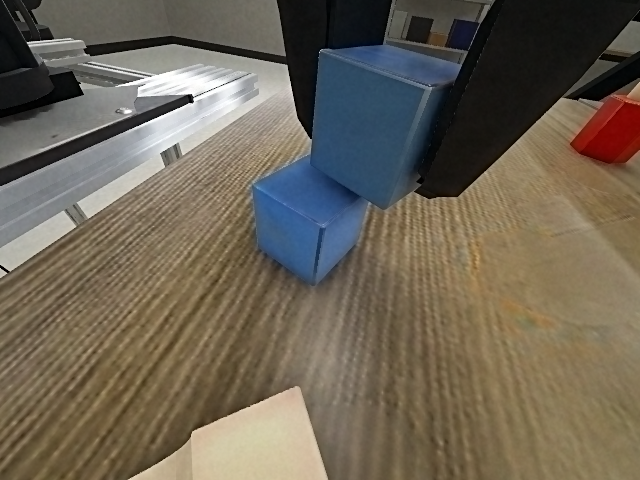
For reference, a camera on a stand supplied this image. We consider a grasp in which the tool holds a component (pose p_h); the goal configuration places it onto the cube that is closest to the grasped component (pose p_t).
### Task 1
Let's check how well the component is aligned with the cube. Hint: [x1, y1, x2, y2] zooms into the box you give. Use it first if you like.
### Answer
[210, 30, 570, 390]
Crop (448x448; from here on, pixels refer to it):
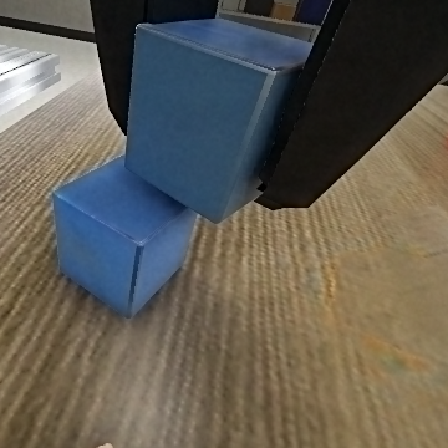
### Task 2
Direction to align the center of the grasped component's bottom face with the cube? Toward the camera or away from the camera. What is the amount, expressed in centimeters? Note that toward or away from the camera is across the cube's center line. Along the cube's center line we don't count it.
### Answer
0.5 cm toward
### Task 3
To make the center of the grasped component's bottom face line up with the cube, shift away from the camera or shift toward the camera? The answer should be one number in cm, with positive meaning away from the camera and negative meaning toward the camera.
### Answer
-0.5
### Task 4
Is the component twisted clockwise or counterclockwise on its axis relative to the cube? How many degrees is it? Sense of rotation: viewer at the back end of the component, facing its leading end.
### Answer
7° clockwise
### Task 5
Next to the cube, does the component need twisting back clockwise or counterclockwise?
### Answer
counterclockwise
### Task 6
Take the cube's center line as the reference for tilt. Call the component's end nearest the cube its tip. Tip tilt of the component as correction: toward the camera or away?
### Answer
As correction, the tip should be tilted 2° toward the camera.
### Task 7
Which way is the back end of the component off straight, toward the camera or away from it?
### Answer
Toward the camera, by 2°.
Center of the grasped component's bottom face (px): (202, 175)
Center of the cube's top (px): (130, 190)
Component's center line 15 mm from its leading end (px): (220, 116)
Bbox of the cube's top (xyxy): [45, 153, 206, 246]
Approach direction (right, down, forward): [-0.11, 0.70, 0.70]
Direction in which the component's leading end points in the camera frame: [-0.11, 0.68, 0.73]
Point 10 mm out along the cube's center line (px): (134, 154)
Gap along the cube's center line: 0.5 cm
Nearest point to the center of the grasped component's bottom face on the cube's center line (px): (132, 173)
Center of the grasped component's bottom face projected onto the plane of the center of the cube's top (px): (197, 192)
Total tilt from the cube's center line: 2°
